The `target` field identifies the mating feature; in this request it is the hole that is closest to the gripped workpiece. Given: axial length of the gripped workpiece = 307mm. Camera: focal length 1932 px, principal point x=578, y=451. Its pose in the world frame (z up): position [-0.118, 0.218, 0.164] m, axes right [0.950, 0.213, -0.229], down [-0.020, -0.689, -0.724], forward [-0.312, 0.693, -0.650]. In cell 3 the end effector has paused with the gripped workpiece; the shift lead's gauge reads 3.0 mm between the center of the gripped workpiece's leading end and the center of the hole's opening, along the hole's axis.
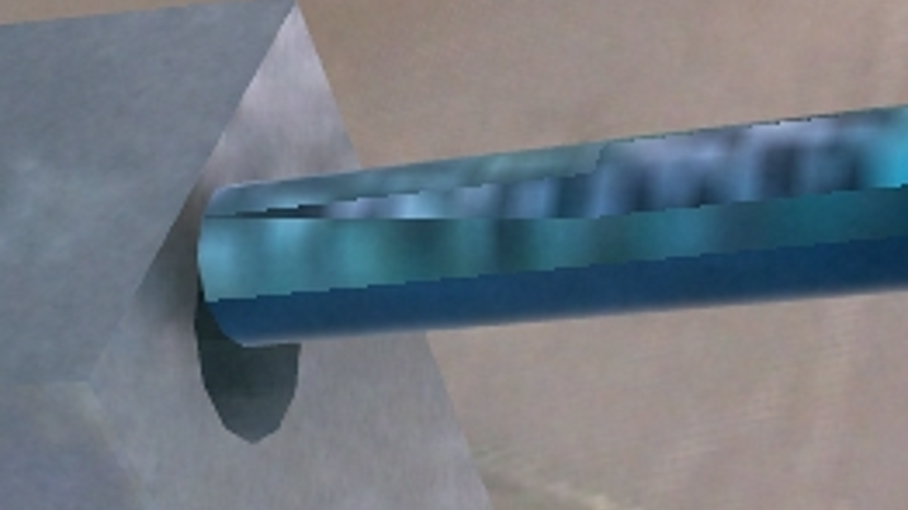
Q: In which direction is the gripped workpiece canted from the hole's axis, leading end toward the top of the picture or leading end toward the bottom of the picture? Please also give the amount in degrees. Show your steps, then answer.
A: Leading end at x=239, y=265
30 mm back along its center line: x=691, y=220
If it were straight, that would be at x=695, y=240
The difference has a component of 20.0 px toward the top of the picture
At about 17.15 px/mm, that's 20.0 / 17.15 = 1.2 mm
Its tail end leans asin(1.2 / 30) = 2° that way, so its leading end points toward the bottom of the picture
Answer: 2° down
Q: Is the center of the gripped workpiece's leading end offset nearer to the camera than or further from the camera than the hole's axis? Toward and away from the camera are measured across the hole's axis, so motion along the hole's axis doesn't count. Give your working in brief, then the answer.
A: Leading end at x=239, y=265, hole at x=250, y=331
Gap along the axis ≈ 3.0 mm
Pushed straight in, it lands at x=197, y=267
Its miss has a component of 49.0 px nearer to the camera
Scale that way ≈ 7.32 px/mm
Offset = 49.0 / 7.32 = 6.7 mm
Answer: Nearer
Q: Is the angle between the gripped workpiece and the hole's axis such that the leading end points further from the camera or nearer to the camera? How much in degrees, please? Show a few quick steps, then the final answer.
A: If it were straight, the gripped workpiece would be seen about 62° from end-on
It's seen about 61° from end-on
Its tail end leans 62 - 61 = 1° nearer to the camera, so its leading end points further from the camera
Answer: 1° further
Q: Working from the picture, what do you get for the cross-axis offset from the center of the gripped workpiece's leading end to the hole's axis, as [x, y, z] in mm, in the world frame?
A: [0.0, 2.6, -7.5]
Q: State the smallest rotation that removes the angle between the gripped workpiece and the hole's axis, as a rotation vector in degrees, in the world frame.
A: [0, 2, 0]
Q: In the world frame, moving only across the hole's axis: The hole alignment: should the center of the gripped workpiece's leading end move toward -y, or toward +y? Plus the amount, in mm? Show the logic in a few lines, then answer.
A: Move toward the bottom of the picture ≈ 4.3 mm, along [0.00, -0.62, -0.79]
Move further from the camera ≈ 6.7 mm, along [0.00, 0.79, -0.62]
y: 4.3 × -0.62 + 6.7 × 0.79 = 2.6 mm
Answer: 2.6 mm +y
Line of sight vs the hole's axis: 62°
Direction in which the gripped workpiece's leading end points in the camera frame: [-0.94, 0.06, 0.33]
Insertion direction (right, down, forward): [-0.95, 0.02, 0.31]
